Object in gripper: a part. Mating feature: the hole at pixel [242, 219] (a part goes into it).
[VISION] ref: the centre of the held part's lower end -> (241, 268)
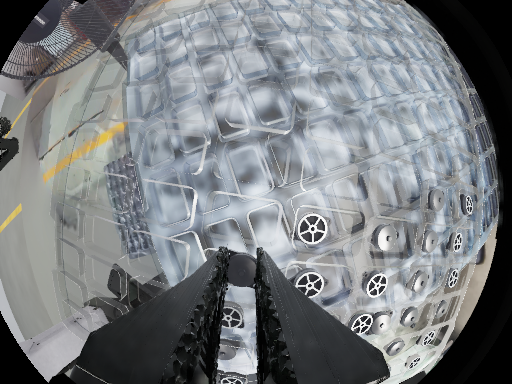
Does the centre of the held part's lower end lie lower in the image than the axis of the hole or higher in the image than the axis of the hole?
Lower

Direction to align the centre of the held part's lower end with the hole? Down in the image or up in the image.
Up

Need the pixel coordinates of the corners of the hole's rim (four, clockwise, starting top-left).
(208, 188), (284, 200), (276, 248), (201, 236)

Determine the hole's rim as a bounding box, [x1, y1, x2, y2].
[201, 188, 284, 248]

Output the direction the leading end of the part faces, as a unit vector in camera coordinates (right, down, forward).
[-0.05, 0.09, 0.99]

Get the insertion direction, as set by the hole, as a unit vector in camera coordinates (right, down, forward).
[0.02, 0.07, 1.00]

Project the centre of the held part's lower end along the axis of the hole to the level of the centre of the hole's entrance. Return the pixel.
(242, 267)
